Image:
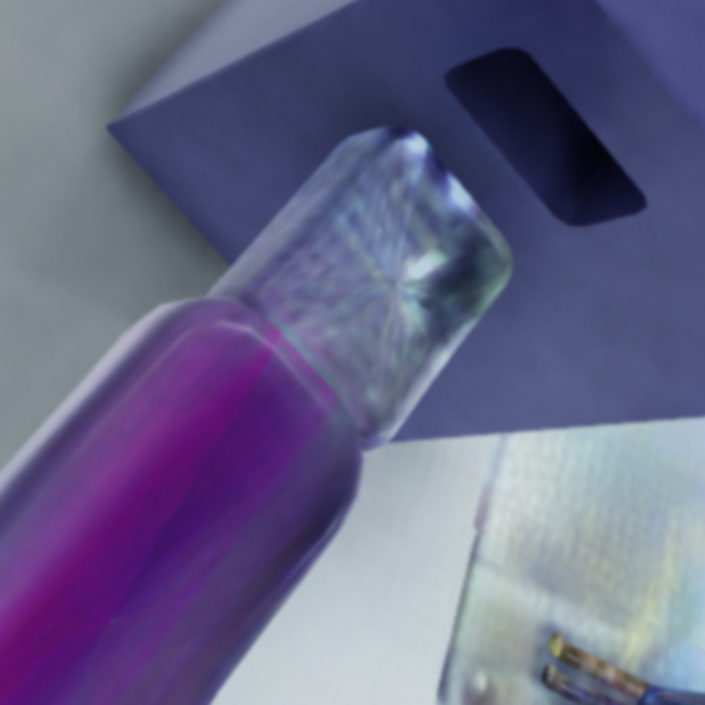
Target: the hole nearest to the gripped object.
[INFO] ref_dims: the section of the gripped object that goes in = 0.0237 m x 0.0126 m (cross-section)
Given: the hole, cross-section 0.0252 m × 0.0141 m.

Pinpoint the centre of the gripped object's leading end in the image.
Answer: (439, 190)

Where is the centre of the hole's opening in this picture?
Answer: (543, 140)

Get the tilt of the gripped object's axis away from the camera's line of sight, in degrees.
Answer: 57.9 degrees

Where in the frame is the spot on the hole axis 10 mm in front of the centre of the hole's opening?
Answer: (503, 198)

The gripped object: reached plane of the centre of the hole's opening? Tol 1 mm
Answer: No

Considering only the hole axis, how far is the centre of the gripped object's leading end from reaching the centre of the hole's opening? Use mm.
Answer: 8 mm

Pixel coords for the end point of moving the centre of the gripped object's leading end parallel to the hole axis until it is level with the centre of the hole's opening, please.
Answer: (470, 147)

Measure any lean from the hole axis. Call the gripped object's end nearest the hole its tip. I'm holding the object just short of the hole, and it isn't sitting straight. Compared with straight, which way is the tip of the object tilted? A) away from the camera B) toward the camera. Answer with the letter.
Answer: B

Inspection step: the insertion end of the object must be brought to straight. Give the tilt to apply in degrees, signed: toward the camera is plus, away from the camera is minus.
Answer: -3.1°

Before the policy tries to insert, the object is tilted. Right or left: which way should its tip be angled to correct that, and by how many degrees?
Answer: Left, 2.0 degrees

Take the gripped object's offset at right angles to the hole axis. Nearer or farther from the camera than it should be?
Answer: farther

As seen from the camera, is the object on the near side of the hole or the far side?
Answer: far

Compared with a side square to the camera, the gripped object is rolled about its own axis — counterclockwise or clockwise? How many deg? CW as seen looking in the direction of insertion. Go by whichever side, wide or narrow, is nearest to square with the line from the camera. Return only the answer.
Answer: Clockwise, 23.2 degrees
